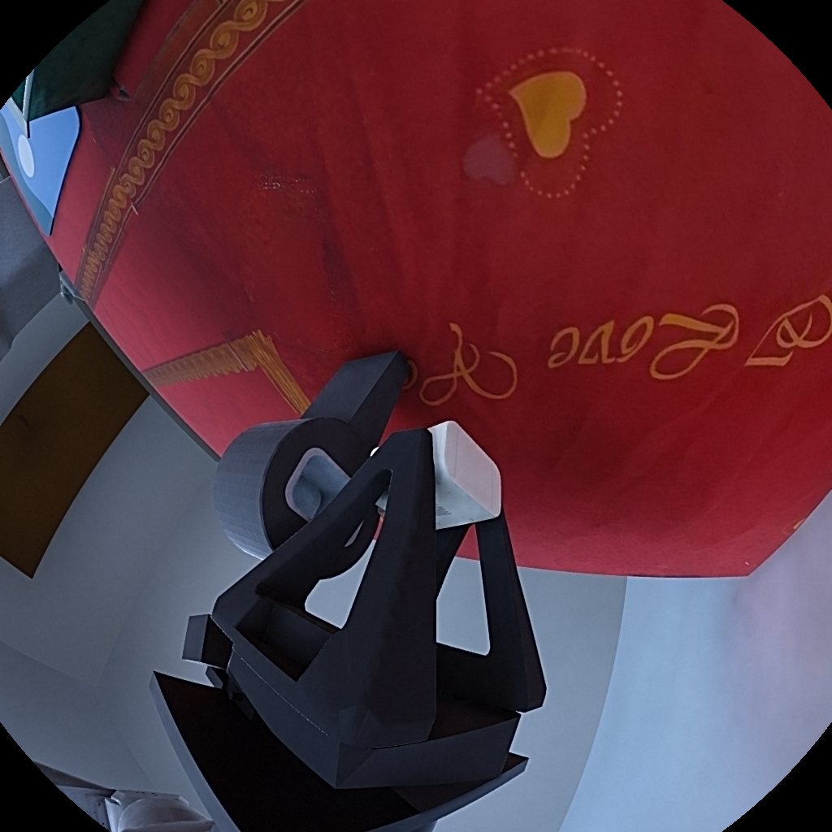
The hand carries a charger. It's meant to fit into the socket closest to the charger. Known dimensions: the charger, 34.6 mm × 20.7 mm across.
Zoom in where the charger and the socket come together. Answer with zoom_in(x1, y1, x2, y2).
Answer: zoom_in(250, 350, 540, 640)
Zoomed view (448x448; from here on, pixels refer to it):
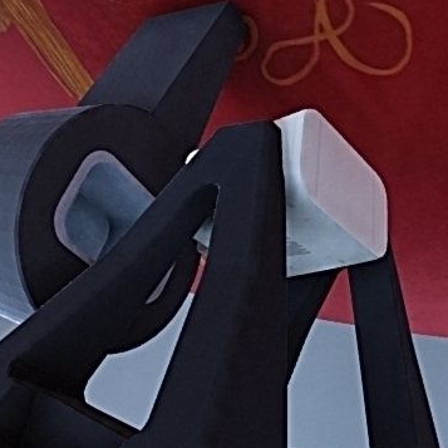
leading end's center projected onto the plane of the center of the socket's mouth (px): (151, 227)

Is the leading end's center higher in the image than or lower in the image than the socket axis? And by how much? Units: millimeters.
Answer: 1.8 mm higher

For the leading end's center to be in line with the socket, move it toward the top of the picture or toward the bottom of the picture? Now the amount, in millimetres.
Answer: 1.8 mm down

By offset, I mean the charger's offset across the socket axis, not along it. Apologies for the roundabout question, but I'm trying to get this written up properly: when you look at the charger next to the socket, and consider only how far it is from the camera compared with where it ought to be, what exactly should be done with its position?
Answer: Move it closer to the camera

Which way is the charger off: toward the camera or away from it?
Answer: Away from the camera, 8.9 mm.
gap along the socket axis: 10.8 mm
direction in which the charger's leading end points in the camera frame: [-0.79, 0.32, 0.52]
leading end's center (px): (182, 231)
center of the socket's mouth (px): (125, 231)

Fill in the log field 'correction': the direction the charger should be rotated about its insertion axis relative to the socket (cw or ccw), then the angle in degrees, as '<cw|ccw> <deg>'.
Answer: cw 5

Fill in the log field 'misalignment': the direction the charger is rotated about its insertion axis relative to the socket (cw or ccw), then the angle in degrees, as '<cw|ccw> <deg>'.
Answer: ccw 5
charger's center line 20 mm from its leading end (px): (246, 214)

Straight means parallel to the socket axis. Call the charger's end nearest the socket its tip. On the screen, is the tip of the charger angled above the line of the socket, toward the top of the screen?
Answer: No

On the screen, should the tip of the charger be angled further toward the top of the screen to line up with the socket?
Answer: Yes
